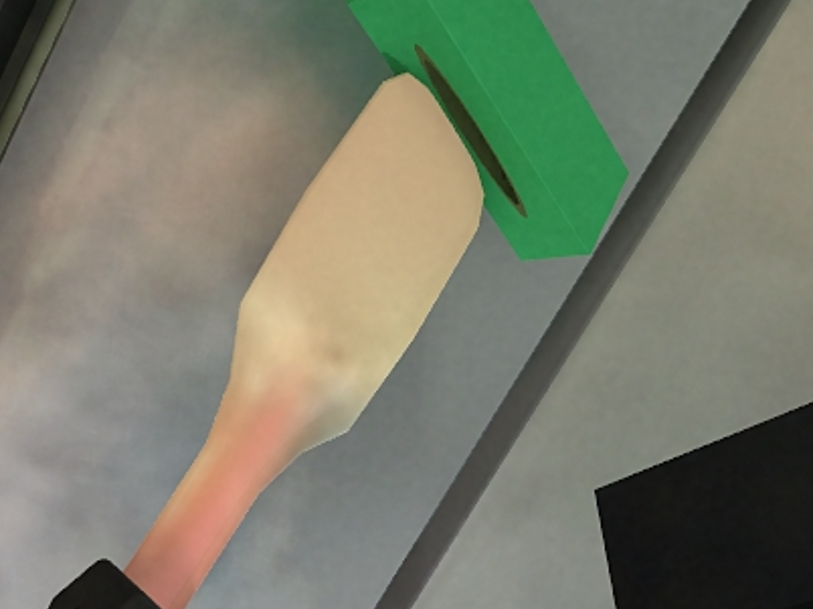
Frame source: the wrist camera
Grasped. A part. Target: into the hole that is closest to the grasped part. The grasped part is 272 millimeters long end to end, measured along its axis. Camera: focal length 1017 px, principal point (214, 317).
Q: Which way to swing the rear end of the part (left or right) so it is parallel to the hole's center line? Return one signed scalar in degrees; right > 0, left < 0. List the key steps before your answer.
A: Leading end at (451, 128)
50 mm back along its center line: (365, 262)
If it were straight, that would be at (368, 267)
The difference has a component of 4.8 px left
At about 4.19 px/mm, that's 4.8 / 4.19 = 1.1 mm
Its rear end leans asin(1.1 / 50) = 1° that way, so its leading end points right
=> 1
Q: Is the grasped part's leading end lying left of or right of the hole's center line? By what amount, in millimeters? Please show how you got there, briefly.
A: Leading end at (451, 128), hole at (473, 135)
Gap along the axis ≈ 0.5 mm
Pushed straight in, it lands at (452, 127)
Its miss has a component of 22.4 px left
Scale that way ≈ 3.86 px/mm
Offset = 22.4 / 3.86 = 5.8 mm
=> 5.8 mm left
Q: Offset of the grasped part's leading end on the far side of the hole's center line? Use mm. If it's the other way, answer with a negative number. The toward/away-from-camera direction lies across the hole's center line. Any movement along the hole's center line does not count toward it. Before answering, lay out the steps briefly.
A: Leading end at (451, 128), hole at (473, 135)
Gap along the axis ≈ 0.5 mm
Pushed straight in, it lands at (452, 127)
Its miss has a component of 2.6 px away from the camera
Scale that way ≈ 2.64 px/mm
Offset = 2.6 / 2.64 = 1.0 mm
=> 1.0
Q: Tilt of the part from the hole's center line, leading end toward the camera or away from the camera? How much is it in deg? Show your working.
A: If it were straight, the part would be seen about 49° from end-on
It's seen about 47° from end-on
Its rear end leans 49 - 47 = 2° toward the camera, so its leading end points away from the camera
=> 2° away
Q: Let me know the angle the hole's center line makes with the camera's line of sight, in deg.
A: 48
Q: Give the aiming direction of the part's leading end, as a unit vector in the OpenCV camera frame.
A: [0.52, -0.73, 0.45]
